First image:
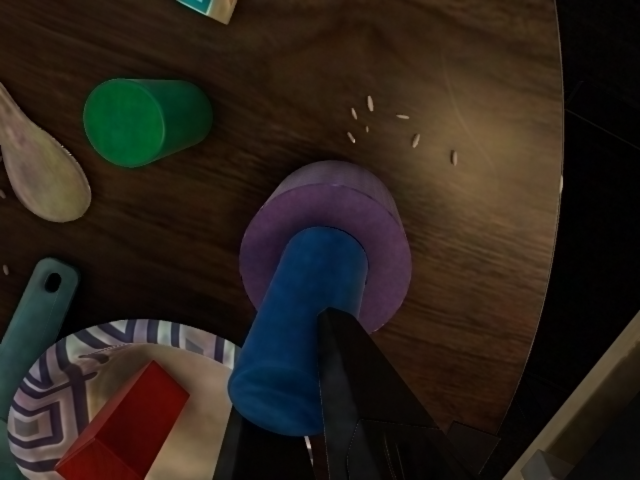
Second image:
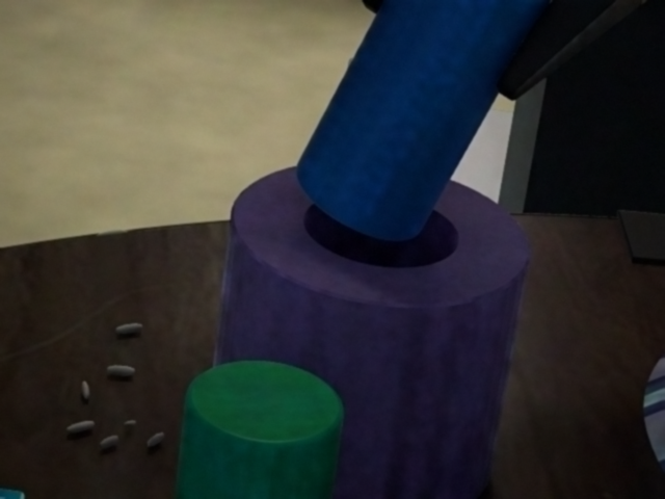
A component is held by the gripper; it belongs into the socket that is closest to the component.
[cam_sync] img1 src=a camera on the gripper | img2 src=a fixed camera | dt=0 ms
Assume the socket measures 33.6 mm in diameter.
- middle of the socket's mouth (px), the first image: [324, 269]
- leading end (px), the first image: [326, 260]
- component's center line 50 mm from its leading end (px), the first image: [293, 371]
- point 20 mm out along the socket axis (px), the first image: [320, 291]
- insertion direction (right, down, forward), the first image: [0.08, -0.31, 0.95]
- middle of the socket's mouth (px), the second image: [381, 228]
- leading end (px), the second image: [357, 200]
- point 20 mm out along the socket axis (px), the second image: [393, 145]
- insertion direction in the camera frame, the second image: [-0.12, 0.87, 0.47]
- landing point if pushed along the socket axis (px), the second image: [353, 228]
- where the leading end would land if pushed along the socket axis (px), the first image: [327, 254]
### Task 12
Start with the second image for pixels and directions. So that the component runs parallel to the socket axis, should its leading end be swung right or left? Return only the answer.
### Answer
right
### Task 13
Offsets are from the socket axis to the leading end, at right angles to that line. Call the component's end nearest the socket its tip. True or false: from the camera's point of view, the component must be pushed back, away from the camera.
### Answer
True
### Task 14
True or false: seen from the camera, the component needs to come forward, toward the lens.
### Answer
False
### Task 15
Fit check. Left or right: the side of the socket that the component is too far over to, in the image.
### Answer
Left
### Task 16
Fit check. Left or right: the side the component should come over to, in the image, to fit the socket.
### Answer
Right
